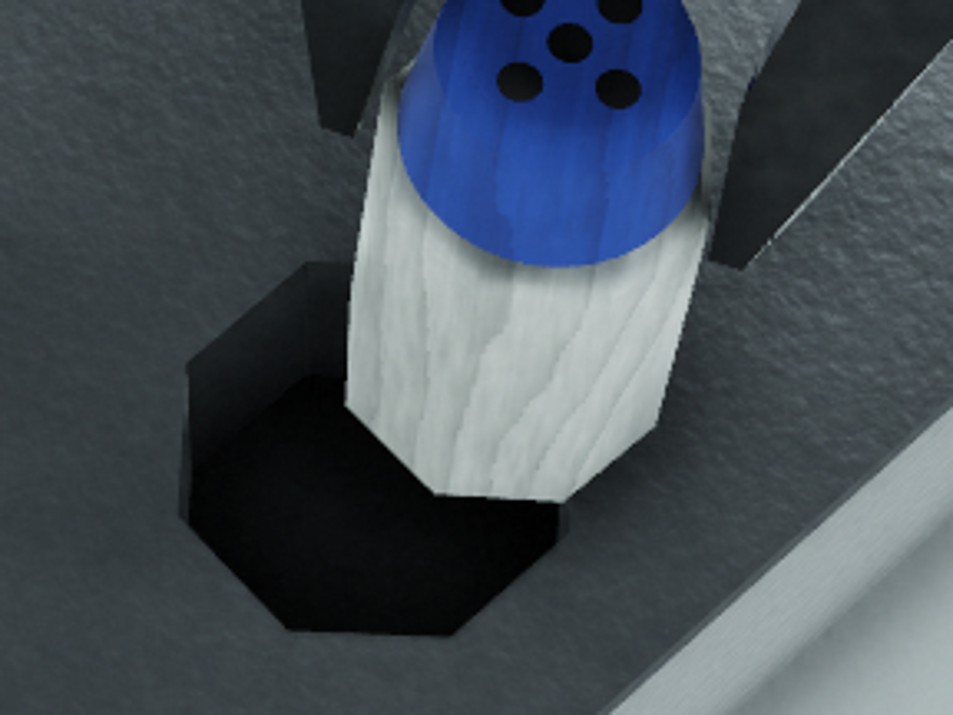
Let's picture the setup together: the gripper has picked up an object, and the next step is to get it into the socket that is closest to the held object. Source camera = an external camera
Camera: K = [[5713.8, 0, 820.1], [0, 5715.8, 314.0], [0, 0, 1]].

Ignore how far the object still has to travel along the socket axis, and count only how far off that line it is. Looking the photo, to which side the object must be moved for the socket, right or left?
Left

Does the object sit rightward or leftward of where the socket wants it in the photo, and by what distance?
Rightward, 8.3 mm

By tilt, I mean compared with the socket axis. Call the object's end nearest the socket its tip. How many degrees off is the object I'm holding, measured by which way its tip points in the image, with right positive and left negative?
-2.9°

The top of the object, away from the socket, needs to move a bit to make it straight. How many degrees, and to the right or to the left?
2.9° to the left

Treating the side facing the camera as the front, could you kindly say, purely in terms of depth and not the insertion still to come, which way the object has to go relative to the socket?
Toward the front

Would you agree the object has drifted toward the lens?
No

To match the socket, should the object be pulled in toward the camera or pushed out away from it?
Pulled in

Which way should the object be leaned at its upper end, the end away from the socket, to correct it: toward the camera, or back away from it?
Toward the camera

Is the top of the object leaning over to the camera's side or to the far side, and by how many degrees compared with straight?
To the far side, 8.1 degrees.
